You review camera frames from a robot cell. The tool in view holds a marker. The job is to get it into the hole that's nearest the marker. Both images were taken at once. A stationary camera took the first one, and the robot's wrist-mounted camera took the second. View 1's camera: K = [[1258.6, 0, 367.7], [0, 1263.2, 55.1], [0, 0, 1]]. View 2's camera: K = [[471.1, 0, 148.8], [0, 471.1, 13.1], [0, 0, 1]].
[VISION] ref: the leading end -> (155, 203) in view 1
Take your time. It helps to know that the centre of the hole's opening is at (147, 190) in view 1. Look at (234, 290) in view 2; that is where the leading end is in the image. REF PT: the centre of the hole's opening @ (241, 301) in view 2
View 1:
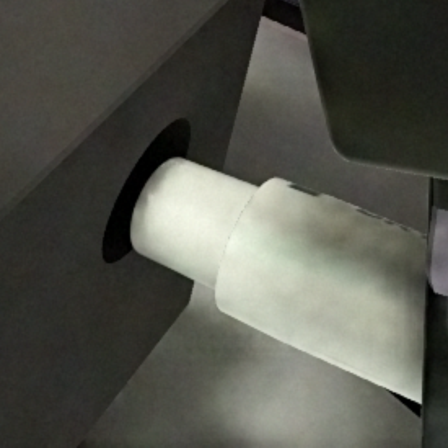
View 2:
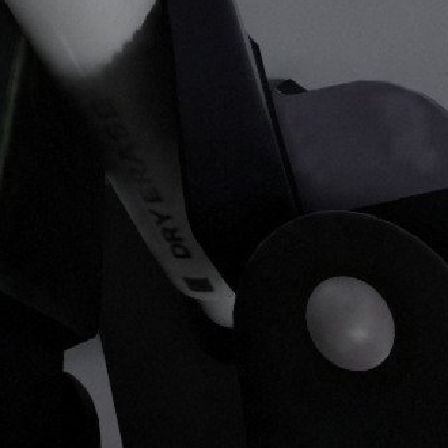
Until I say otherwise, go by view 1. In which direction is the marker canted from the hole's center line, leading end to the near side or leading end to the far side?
Far side

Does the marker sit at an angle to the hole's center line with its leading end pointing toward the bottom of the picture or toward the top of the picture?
Down

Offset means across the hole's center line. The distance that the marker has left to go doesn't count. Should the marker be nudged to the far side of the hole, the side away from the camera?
No

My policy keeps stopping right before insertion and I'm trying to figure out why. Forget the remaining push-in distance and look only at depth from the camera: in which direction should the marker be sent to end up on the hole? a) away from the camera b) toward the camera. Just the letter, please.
b
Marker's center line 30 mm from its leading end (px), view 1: (365, 292)
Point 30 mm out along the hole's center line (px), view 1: (354, 301)
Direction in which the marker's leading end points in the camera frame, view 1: [-0.90, -0.33, 0.28]
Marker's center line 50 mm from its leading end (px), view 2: (137, 80)
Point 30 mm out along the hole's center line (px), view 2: (177, 177)
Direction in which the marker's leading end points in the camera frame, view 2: [0.34, 0.81, 0.47]
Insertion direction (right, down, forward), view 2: [0.40, 0.85, 0.34]
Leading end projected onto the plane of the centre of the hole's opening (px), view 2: (237, 294)
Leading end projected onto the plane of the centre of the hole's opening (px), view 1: (146, 198)

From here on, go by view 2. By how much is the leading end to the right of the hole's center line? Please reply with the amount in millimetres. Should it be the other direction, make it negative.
-0.1

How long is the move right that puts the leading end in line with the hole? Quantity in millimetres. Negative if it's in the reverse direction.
0.1
